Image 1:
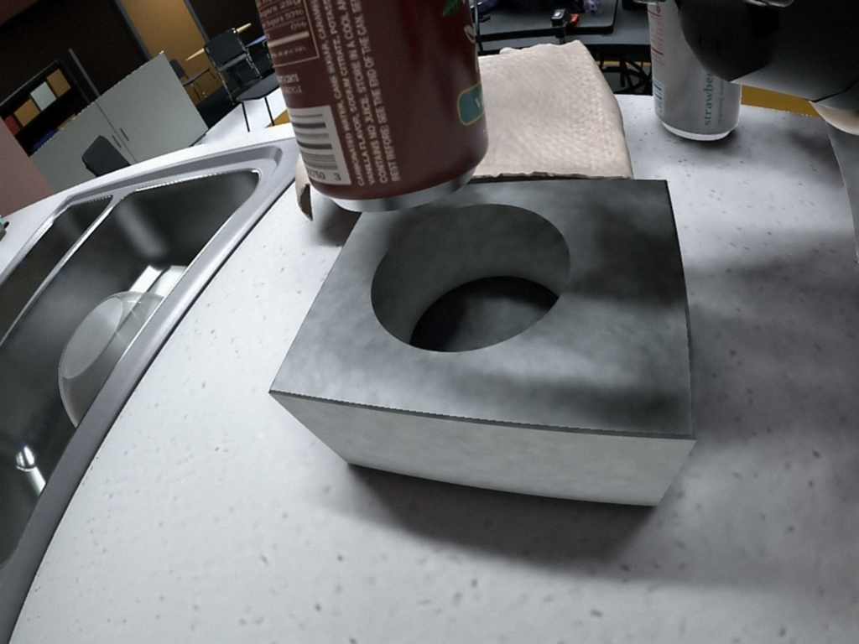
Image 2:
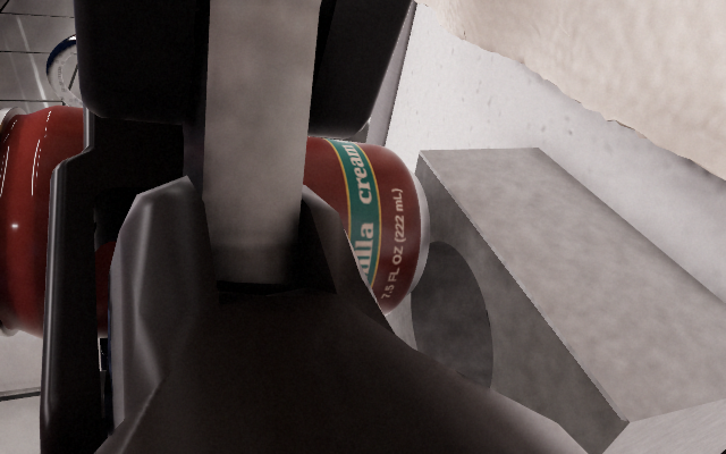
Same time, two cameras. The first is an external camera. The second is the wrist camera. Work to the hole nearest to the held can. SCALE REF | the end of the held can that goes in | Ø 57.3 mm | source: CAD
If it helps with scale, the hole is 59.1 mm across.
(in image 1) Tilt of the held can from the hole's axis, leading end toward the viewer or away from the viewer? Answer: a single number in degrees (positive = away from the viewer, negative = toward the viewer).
-7
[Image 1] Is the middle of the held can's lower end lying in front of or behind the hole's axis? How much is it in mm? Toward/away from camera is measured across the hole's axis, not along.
behind, 32.6 mm
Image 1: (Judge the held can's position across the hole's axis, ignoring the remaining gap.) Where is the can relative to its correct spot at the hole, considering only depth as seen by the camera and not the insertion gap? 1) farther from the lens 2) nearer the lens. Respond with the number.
1
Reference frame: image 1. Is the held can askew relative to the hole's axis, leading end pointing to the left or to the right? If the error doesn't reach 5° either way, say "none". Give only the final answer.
left
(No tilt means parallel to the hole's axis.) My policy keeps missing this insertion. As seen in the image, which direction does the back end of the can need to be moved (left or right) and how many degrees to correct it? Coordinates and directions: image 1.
Left, 8 degrees
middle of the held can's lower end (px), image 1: [403, 179]
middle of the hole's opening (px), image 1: [466, 266]
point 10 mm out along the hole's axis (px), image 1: [458, 241]
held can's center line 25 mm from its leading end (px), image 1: [387, 105]
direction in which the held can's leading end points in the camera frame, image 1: [0.17, 0.74, 0.65]
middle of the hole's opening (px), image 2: [444, 325]
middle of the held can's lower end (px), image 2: [392, 232]
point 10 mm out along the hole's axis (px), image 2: [418, 329]
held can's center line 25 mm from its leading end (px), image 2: [324, 230]
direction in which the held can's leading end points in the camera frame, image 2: [0.90, 0.03, 0.44]
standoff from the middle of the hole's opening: 15.8 mm
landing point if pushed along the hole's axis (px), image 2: [434, 229]
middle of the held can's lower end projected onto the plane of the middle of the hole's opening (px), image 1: [418, 216]
